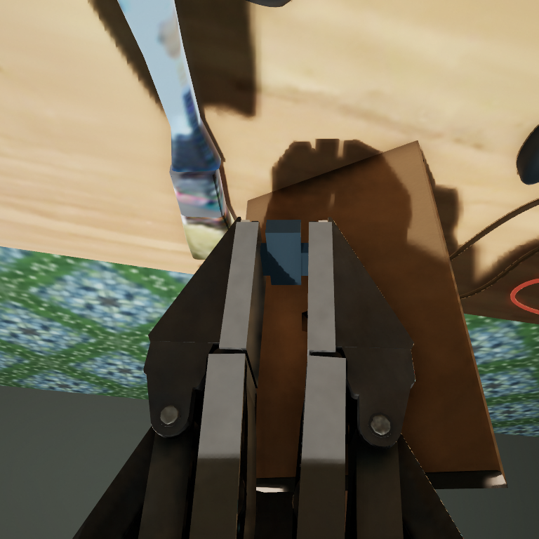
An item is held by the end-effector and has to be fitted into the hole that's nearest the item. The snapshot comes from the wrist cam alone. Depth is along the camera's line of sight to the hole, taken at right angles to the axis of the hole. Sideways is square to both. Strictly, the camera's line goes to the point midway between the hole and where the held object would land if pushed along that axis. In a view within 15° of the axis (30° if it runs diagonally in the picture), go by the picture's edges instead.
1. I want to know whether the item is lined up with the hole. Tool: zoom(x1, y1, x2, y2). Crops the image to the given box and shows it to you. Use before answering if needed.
zoom(200, 180, 440, 420)
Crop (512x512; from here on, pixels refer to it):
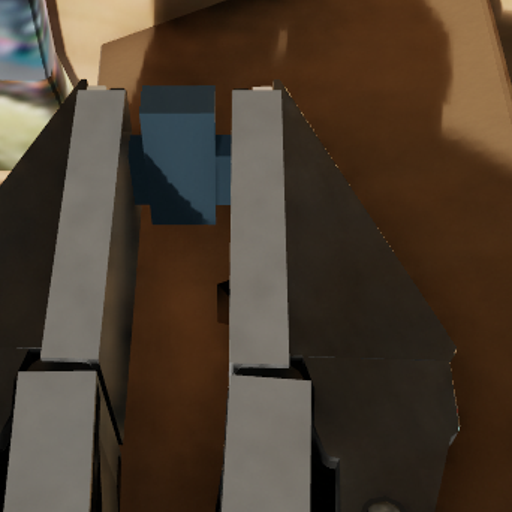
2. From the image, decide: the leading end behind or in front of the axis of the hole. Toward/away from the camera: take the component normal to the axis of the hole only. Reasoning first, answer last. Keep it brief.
Leading end at (184, 210), hole at (269, 295)
Gap along the axis ≈ 28.3 mm
Pushed straight in, it lands at (259, 295)
Its miss has a component of 6.6 px away from the viewer
Scale that way ≈ 5.07 px/mm
Offset = 6.6 / 5.07 = 1.3 mm
=> Behind
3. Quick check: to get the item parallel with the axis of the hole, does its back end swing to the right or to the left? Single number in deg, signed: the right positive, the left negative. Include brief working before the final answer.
Leading end at (184, 210)
20 mm back along its center line: (178, 117)
If it were straight, that would be at (114, 131)
The difference has a component of 57.1 px to the right
At about 7.96 px/mm, that's 57.1 / 7.96 = 7.2 mm
Its back end leans asin(7.2 / 20) = 21° that way, so its leading end points to the left
=> -21
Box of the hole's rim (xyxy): [217, 262, 326, 326]
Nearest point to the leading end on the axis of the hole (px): (195, 209)
